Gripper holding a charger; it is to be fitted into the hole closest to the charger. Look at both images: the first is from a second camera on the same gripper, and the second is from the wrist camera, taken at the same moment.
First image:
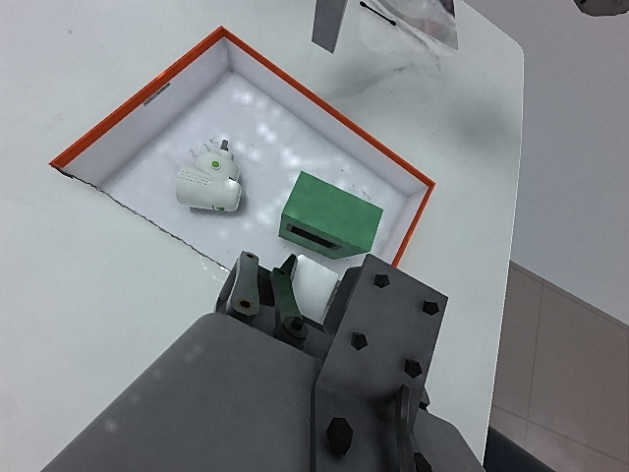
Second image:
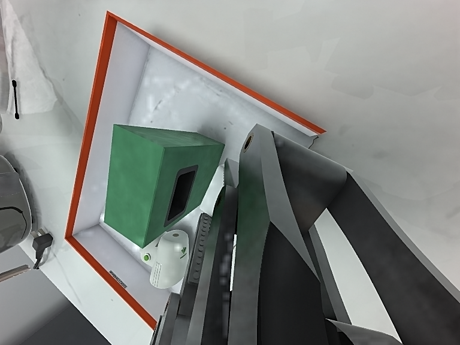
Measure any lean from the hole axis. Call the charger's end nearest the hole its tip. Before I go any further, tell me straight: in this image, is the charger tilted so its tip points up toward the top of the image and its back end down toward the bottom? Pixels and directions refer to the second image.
Yes
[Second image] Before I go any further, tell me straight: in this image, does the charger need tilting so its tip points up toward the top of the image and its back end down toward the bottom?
No
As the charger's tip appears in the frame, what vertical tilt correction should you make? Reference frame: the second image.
Tip tilted down
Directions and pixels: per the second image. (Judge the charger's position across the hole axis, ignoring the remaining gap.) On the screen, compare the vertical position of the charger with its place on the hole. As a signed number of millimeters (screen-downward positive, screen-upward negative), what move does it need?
+19.4 mm
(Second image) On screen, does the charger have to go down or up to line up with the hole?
Down
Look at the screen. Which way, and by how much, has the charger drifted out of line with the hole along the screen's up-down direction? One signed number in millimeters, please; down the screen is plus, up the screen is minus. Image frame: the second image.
-19.4 mm
